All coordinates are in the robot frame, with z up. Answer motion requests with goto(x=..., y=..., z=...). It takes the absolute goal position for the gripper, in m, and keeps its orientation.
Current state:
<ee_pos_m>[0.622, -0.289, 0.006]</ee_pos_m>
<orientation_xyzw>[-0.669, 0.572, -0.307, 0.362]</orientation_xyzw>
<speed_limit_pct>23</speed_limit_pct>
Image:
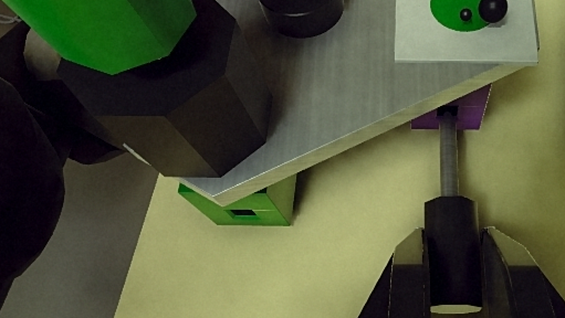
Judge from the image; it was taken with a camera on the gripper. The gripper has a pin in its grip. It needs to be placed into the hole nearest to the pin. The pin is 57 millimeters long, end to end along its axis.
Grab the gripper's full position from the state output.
[0.622, -0.289, 0.006]
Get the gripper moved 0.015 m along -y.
goto(x=0.622, y=-0.304, z=0.006)
